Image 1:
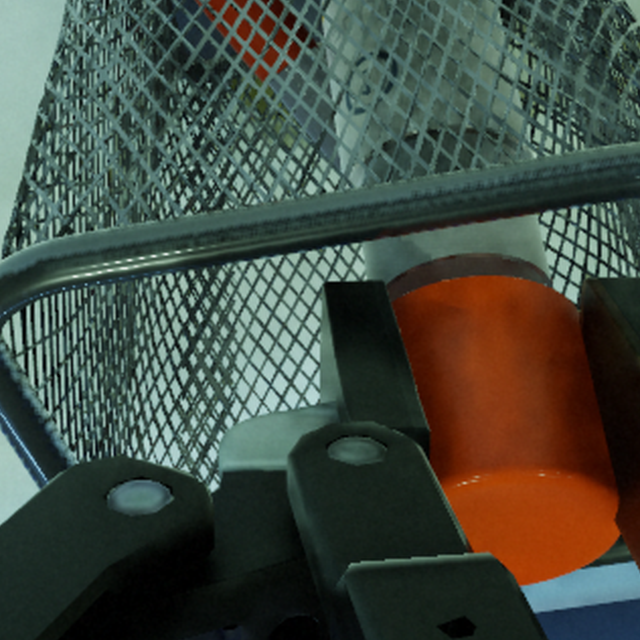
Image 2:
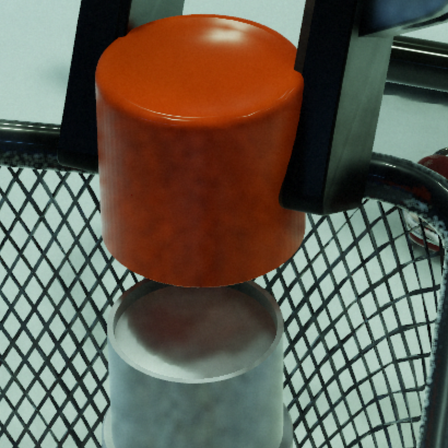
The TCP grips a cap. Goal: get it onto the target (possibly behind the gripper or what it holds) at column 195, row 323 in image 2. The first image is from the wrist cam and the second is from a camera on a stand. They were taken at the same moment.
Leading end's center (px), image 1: (470, 342)
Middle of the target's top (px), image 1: (462, 306)
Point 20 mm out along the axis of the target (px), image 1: (489, 446)
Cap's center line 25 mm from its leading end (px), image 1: (503, 535)
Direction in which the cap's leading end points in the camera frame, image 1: [-0.04, -0.72, 0.70]
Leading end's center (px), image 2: (203, 227)
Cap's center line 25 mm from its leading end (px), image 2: (200, 66)
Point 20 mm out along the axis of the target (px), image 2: (193, 204)
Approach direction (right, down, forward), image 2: [0.02, 0.74, 0.67]
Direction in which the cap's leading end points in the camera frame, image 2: [0.03, 0.77, 0.63]
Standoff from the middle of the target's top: 10.1 mm
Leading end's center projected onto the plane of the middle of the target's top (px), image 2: (203, 286)
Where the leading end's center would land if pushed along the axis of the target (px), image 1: (457, 272)
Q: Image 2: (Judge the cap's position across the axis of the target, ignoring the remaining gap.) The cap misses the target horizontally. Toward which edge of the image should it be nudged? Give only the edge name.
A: left
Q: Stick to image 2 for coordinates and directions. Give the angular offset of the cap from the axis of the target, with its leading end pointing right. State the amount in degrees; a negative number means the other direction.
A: 0
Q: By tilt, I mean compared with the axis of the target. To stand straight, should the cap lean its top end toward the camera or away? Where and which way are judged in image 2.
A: toward
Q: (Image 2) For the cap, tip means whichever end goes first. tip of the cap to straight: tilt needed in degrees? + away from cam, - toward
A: +3°
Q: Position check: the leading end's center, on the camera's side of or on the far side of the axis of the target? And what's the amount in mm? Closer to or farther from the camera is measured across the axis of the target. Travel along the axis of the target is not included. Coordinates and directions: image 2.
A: Far side, 7.7 mm
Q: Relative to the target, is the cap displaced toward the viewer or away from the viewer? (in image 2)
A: Away from the viewer
